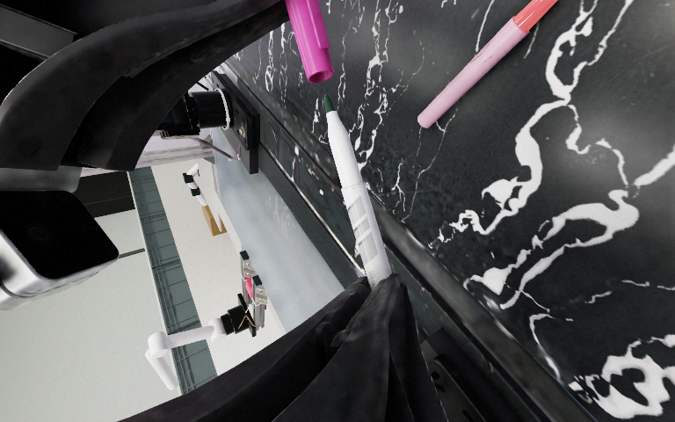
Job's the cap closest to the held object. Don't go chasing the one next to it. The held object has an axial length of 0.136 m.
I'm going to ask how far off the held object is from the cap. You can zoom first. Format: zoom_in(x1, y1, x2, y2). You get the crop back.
zoom_in(260, 30, 400, 170)
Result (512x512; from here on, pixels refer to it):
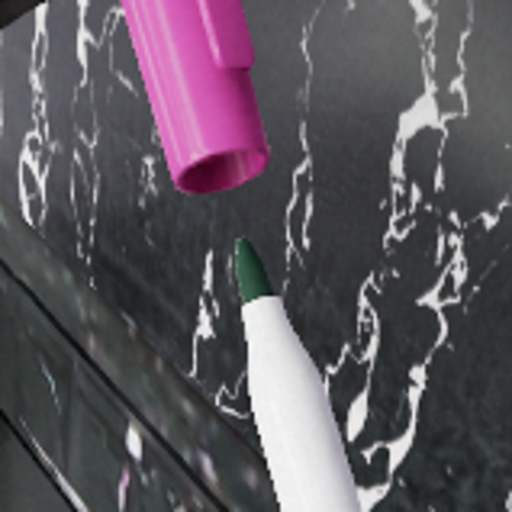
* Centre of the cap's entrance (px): (222, 172)
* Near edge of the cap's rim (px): (218, 154)
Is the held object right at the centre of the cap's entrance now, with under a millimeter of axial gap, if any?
No
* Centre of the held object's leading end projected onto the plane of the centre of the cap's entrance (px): (219, 159)
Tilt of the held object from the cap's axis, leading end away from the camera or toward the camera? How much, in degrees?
Toward, 1°
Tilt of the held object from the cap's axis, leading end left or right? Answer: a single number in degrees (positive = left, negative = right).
1
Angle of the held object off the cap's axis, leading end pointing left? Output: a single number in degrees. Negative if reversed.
1
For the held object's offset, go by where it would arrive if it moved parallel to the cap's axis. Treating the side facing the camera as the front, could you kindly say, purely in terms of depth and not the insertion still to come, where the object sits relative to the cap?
In front of it
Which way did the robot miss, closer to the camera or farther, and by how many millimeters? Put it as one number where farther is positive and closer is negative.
-3.4 mm
